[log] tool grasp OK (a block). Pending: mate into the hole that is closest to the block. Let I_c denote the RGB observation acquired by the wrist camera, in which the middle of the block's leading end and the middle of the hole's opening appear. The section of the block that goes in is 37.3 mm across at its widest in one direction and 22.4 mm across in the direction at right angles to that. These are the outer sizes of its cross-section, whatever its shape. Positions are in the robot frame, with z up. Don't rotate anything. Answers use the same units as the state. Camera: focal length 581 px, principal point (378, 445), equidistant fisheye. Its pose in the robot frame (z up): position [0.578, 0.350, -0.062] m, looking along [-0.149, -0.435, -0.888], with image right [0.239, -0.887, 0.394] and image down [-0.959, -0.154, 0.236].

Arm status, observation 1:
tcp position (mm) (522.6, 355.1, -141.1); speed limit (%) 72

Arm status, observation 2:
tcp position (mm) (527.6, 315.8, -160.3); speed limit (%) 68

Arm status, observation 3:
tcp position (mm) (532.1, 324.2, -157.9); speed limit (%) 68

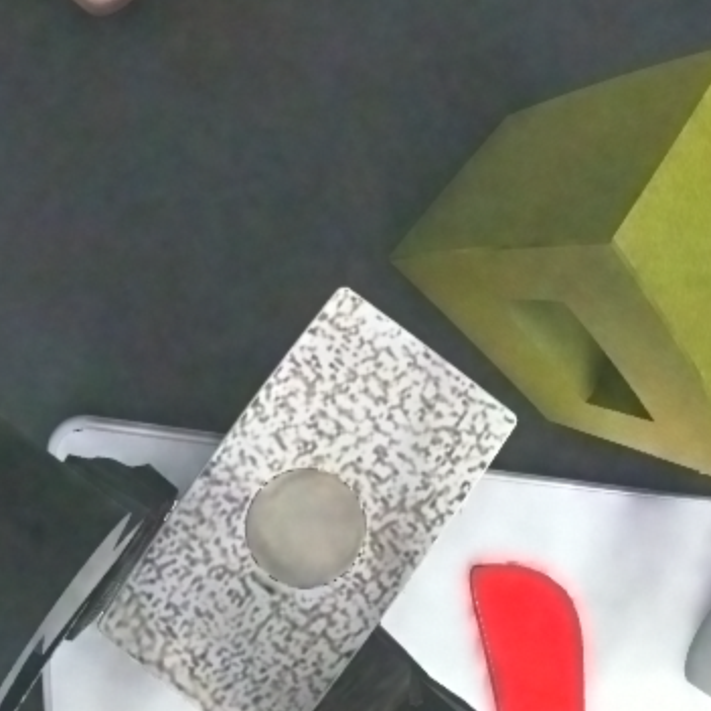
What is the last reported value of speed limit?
68%
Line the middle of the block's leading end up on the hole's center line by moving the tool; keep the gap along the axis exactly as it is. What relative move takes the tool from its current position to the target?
(-12.9, -27.5, -0.8)
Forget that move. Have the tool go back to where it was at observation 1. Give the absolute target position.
(522.6, 355.1, -141.1)
